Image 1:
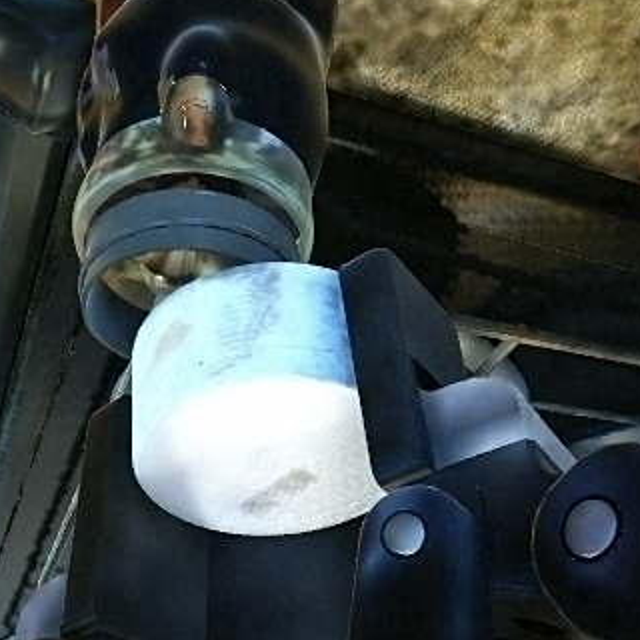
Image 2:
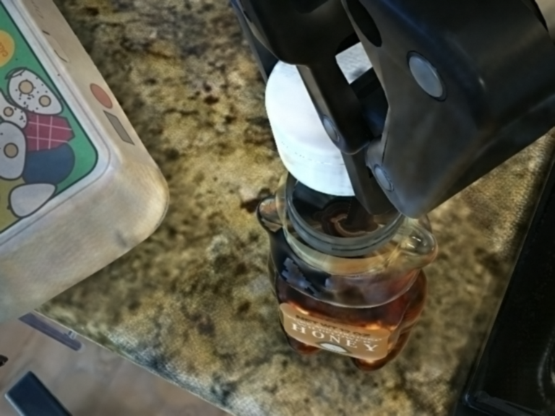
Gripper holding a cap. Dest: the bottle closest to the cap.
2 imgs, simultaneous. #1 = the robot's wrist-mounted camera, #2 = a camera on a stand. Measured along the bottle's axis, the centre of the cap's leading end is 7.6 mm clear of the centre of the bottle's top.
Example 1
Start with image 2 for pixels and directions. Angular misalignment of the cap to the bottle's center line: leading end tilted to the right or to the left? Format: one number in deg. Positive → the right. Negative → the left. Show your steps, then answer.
Leading end at [351, 129]
10 mm back along its center line: [347, 107]
If it were straight, that would be at [352, 109]
The difference has a component of 4.5 px to the left
At about 3.95 px/mm, that's 4.5 / 3.95 = 1.1 mm
Its rear end leans asin(1.1 / 10) = 6° that way, so its leading end points to the right
Final answer: 6
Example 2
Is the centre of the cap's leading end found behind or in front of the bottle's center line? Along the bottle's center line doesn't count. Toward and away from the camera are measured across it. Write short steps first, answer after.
Image 2: leading end at [351, 129], bottle at [346, 184]
Image 1: leading end at [270, 359], bottle at [189, 316]
Let g be the gap along the axis, d the offset away from image 2's camera, and s the offset to the right in image 2
s ≈ 0.9 mm
In image 2 it looks 14.5 mm out along the axis: 0.44 g + 0.9 d - 0.01 s = 14.5
In image 1 it looks 5.6 mm out along the axis: 0.81 g - 0.09 d + 0.58 s = 5.6
Solving: g = 7.6 mm, d = 12.4 mm
Final answer: behind
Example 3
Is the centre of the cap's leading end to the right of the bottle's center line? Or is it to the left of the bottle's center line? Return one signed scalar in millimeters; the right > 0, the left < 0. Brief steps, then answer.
Leading end at [351, 129], bottle at [346, 184]
Gap along the axis ≈ 7.6 mm
Pushed straight on, it lands at [351, 143]
Its miss has a component of 3.4 px to the right
Scale that way ≈ 3.66 px/mm
Offset = 3.4 / 3.66 = 0.9 mm
Final answer: 0.9
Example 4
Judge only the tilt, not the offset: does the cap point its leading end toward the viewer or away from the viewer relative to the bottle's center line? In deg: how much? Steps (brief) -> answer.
If it were straight, the cap would be seen about 31° from end-on
It's seen about 35° from end-on
Its rear end leans 35 - 31 = 4° away from the viewer, so its leading end points toward the viewer
Final answer: toward, 4°
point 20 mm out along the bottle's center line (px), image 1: [181, 430]
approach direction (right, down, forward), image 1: [-0.01, -0.82, 0.57]
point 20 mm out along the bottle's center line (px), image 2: [347, 148]
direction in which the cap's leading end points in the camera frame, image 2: [0.20, 0.46, 0.86]
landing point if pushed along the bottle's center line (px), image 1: [271, 318]
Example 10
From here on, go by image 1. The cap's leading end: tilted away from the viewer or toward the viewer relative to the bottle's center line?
away
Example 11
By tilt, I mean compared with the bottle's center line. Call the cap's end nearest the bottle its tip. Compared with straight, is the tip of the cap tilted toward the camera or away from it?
The tip is tilted 7° away from the camera.
